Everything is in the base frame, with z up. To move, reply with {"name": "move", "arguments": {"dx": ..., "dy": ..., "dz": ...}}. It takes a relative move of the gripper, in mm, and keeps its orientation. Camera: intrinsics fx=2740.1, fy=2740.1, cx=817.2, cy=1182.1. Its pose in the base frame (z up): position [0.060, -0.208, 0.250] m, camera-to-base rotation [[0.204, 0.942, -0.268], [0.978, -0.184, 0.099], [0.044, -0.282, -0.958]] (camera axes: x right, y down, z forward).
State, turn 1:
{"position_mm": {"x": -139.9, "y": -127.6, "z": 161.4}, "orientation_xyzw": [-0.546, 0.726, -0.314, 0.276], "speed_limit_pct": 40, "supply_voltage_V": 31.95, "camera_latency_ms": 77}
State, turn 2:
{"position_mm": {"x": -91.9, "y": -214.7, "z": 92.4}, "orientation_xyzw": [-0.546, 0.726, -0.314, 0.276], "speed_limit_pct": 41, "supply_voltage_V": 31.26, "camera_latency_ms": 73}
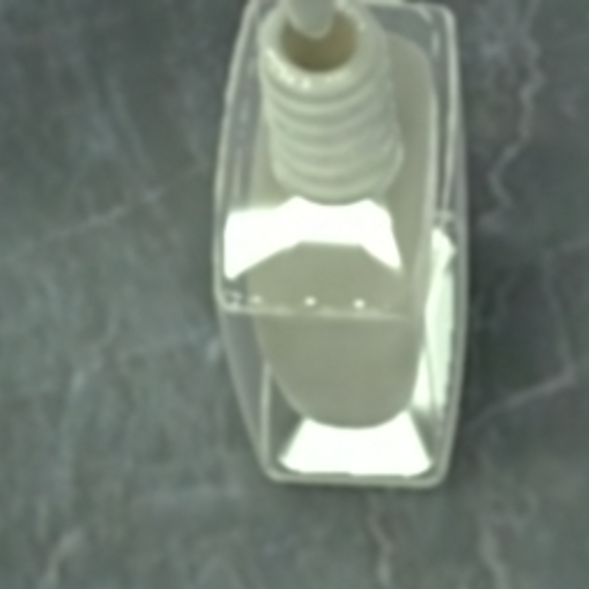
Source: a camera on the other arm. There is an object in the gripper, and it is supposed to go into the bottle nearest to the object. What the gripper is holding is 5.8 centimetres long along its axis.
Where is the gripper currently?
{"x": -91.9, "y": -214.7, "z": 92.4}
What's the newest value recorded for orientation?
[-0.546, 0.726, -0.314, 0.276]
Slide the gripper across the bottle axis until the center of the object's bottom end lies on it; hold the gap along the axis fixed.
{"name": "move", "arguments": {"dx": 0.3, "dy": -0.3, "dz": 0.0}}
